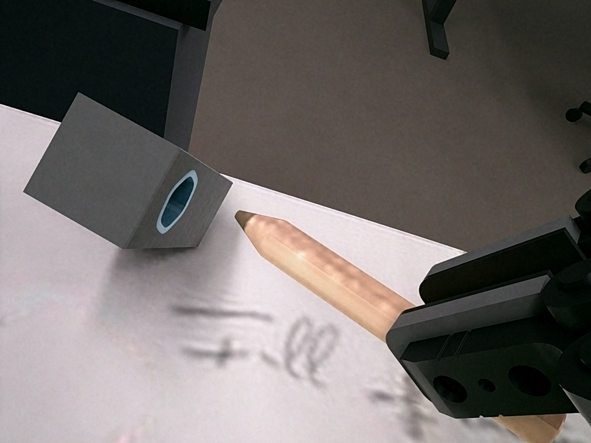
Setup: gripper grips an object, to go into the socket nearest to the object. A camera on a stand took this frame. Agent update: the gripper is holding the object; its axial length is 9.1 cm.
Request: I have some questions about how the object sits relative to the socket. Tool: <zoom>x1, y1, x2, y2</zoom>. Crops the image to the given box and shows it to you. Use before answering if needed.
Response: <zoom>110, 60, 420, 370</zoom>
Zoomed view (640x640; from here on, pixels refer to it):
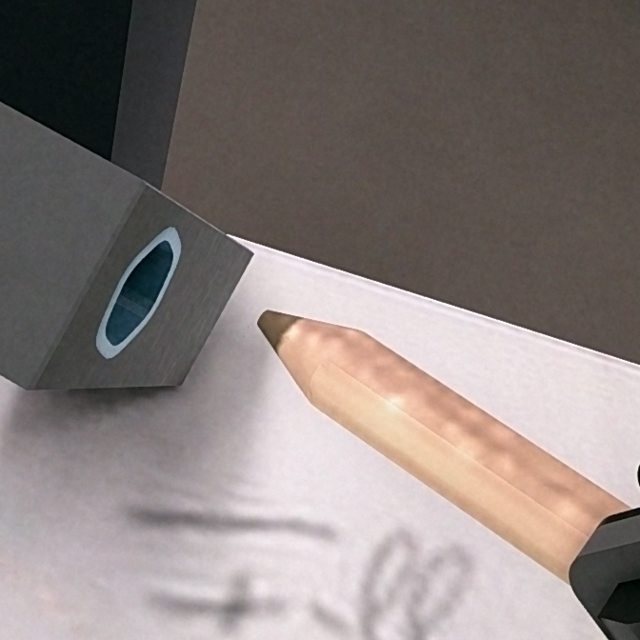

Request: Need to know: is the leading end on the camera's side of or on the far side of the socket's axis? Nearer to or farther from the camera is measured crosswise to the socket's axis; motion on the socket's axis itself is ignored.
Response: camera's side

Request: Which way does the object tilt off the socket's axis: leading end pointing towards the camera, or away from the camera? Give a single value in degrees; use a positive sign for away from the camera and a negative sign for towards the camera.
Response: 13.1

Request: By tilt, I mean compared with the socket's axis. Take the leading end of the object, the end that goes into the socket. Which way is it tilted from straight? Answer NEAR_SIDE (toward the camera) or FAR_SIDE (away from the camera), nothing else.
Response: FAR_SIDE

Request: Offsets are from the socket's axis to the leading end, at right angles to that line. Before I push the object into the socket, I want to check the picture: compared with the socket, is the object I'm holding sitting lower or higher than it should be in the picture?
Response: higher

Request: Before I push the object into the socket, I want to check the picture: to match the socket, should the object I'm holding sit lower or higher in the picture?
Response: lower

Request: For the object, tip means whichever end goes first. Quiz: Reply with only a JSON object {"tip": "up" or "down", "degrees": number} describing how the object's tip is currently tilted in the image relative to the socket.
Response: {"tip": "up", "degrees": 5.0}
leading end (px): [263, 318]
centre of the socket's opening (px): [140, 293]
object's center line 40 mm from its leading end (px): [514, 488]
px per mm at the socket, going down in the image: 6.9
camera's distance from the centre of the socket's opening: 14.9 cm
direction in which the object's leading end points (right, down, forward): [-0.80, -0.52, 0.30]
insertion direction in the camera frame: [-0.87, -0.48, 0.08]
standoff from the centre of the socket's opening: 19.4 mm
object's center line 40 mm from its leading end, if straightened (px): [528, 465]
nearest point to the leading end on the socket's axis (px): [256, 358]
